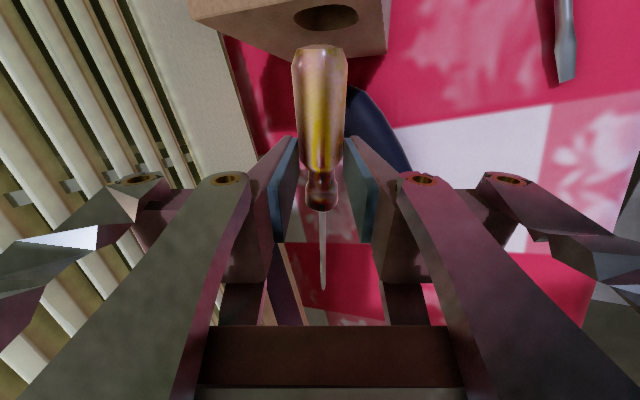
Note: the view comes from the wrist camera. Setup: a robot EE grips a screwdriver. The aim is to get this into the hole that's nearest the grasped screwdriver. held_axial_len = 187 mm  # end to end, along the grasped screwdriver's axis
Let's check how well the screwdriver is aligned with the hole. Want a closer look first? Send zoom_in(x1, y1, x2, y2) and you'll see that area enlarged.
zoom_in(110, 0, 410, 300)
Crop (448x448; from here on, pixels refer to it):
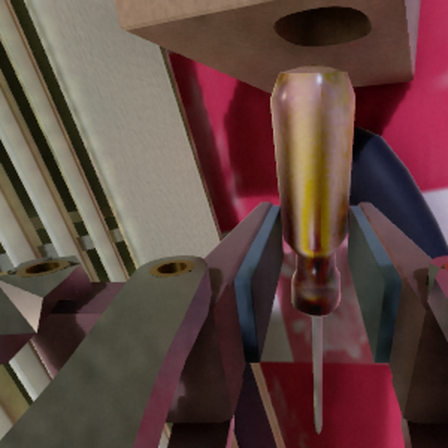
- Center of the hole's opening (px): [323, 29]
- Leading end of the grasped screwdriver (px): [312, 63]
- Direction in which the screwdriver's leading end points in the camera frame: [-0.02, -0.79, -0.61]
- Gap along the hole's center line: 6.5 mm
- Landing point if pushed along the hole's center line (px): [312, 32]
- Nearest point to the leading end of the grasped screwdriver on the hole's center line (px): [323, 61]
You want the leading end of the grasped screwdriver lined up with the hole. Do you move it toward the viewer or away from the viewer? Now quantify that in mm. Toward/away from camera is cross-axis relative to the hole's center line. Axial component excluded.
Toward, 1.6 mm
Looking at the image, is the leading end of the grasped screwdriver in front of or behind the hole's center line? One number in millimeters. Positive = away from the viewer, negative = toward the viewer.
1.6
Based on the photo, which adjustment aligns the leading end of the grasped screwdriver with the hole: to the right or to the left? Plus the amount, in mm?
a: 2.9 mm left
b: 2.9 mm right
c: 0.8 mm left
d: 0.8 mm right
b
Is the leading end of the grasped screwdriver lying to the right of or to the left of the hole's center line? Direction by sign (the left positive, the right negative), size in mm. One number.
2.9
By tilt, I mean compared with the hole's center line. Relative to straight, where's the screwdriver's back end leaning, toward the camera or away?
It's leaning away from the camera.
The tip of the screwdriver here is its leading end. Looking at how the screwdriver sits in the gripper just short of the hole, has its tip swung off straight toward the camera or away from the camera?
Its tip has swung 13° toward the camera.
